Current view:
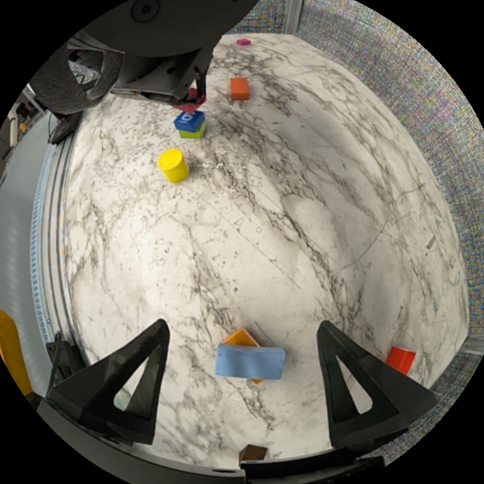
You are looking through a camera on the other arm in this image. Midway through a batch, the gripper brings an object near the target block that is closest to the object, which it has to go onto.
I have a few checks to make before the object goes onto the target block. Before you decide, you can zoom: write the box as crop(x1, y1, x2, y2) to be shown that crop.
crop(150, 60, 250, 160)
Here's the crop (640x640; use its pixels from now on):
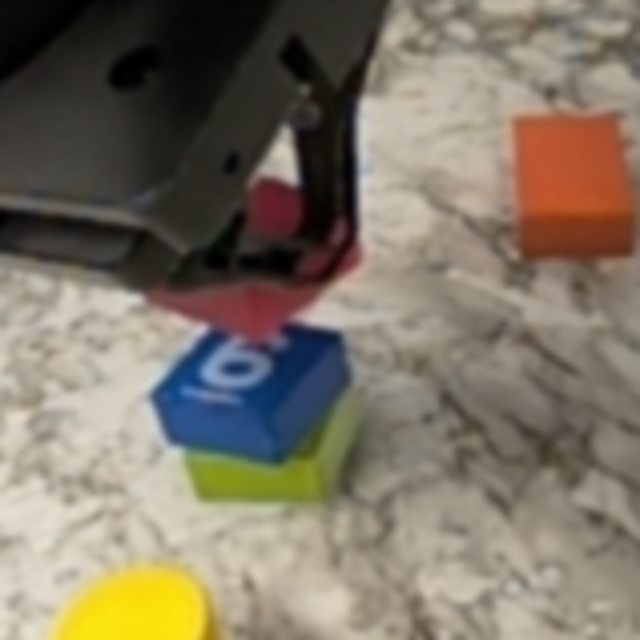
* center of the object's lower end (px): [252, 281]
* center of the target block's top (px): [244, 359]
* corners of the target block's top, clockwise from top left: [225, 309], [346, 328], [266, 417], [143, 394]
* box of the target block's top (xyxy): [143, 309, 346, 417]
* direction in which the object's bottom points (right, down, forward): [-0.08, 0.14, 0.99]
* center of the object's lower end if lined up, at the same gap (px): [223, 284]
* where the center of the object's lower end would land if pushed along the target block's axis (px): [272, 357]
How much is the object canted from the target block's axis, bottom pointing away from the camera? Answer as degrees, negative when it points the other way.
5
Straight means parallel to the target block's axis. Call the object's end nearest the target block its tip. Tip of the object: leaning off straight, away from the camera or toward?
Away
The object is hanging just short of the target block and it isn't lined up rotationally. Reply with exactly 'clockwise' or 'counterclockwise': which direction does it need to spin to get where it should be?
counterclockwise
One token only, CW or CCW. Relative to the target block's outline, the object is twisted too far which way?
CW
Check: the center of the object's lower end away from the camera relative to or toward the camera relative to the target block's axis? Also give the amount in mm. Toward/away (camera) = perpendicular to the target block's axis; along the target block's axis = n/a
toward, 1.9 mm
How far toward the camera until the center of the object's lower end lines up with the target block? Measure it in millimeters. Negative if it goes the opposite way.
-1.9
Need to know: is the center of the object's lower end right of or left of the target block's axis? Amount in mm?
right, 5.4 mm
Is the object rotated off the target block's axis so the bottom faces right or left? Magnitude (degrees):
left, 3°
